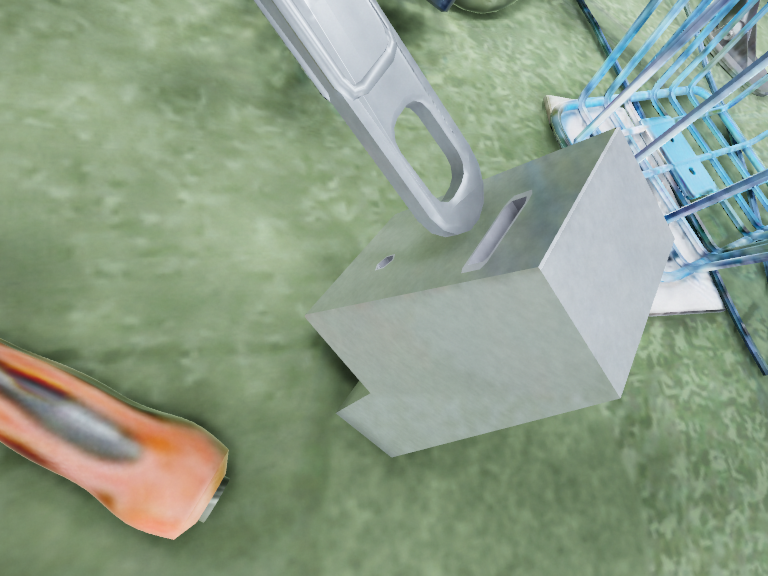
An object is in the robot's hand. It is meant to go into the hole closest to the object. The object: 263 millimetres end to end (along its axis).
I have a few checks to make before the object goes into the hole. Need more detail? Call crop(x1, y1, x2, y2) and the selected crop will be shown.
crop(220, 0, 690, 470)
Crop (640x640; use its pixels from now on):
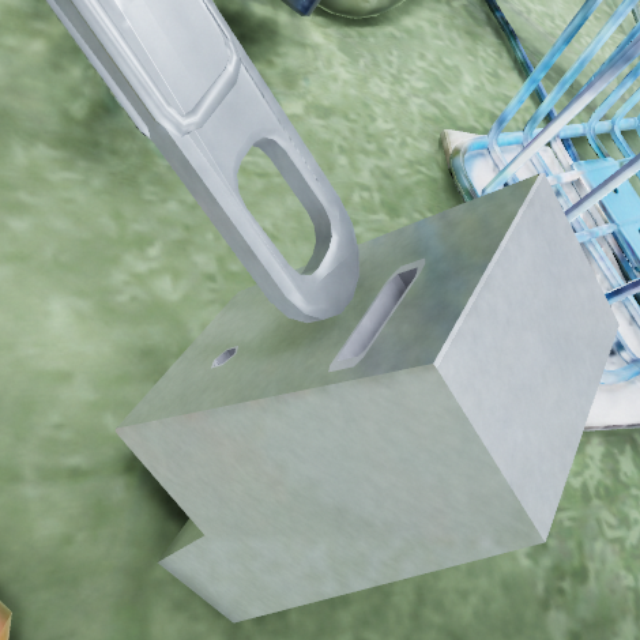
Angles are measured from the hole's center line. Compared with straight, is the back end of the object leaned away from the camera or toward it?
Toward the camera
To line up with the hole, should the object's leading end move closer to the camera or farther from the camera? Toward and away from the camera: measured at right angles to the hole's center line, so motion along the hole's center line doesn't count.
closer
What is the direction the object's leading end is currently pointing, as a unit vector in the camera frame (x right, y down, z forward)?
[0.58, 0.67, 0.46]
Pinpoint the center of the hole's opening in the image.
(379, 311)
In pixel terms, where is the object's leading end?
(343, 301)
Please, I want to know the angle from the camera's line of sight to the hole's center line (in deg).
68
